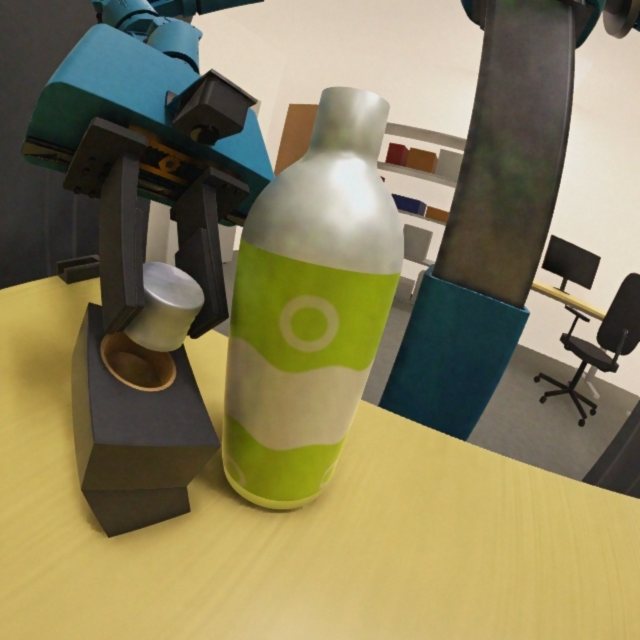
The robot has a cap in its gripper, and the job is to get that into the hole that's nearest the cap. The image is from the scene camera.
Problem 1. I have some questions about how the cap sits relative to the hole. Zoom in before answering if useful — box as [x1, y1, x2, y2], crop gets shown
[70, 250, 230, 410]
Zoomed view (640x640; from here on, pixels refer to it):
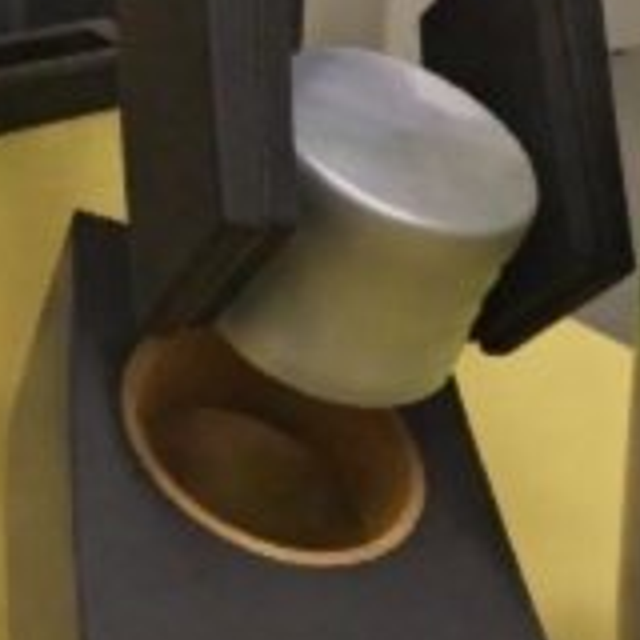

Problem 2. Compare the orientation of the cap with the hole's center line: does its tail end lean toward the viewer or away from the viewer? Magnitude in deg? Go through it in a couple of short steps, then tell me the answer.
If it were straight, the cap would be seen about 56° from end-on
It's seen about 54° from end-on
Its tail end leans 56 - 54 = 2° toward the viewer, so its leading end points away from the viewer
So: 2 deg toward

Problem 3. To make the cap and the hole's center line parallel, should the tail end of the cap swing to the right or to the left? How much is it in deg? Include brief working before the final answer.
Leading end at (325, 311)
20 mm back along its center line: (397, 149)
If it were straight, that would be at (409, 153)
The difference has a component of 11.4 px to the left
At about 10.45 px/mm, that's 11.4 / 10.45 = 1.1 mm
Its tail end leans asin(1.1 / 20) = 3° that way, so its leading end points to the right
So: 3 deg right

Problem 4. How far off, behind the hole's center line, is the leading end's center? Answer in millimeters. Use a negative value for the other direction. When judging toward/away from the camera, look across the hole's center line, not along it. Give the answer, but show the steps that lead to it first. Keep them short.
Leading end at (325, 311), hole at (277, 431)
Gap along the axis ≈ 15.8 mm
Pushed straight in, it lands at (272, 420)
Its miss has a component of 7.8 px away from the viewer
Scale that way ≈ 5.95 px/mm
Offset = 7.8 / 5.95 = 1.3 mm
So: 1.3
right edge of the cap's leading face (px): (450, 372)
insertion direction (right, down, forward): [-0.62, 0.74, 0.26]
